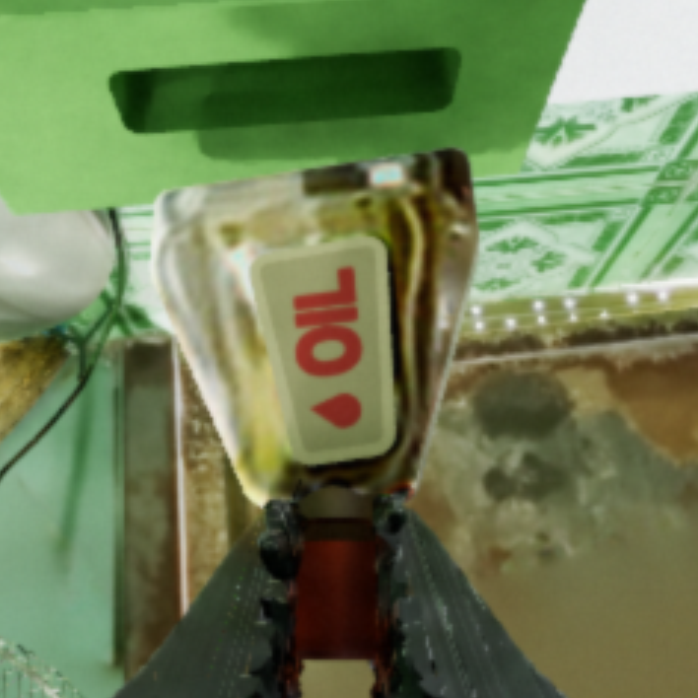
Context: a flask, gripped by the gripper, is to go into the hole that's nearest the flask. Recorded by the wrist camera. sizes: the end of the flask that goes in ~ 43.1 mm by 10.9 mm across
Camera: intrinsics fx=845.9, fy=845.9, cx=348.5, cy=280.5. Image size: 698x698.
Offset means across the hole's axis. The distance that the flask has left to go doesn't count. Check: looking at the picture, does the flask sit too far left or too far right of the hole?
Too far right

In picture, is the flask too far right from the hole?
Yes

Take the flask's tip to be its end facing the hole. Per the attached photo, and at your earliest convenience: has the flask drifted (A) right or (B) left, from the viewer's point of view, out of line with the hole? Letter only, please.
A

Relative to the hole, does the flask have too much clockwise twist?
No.

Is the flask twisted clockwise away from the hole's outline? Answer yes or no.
No

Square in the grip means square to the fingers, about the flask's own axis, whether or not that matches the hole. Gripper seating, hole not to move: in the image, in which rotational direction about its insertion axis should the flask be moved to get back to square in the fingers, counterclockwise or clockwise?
Clockwise

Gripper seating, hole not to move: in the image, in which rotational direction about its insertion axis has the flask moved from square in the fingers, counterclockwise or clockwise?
Counterclockwise

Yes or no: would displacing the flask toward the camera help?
Yes

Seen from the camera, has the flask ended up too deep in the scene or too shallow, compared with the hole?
Too deep
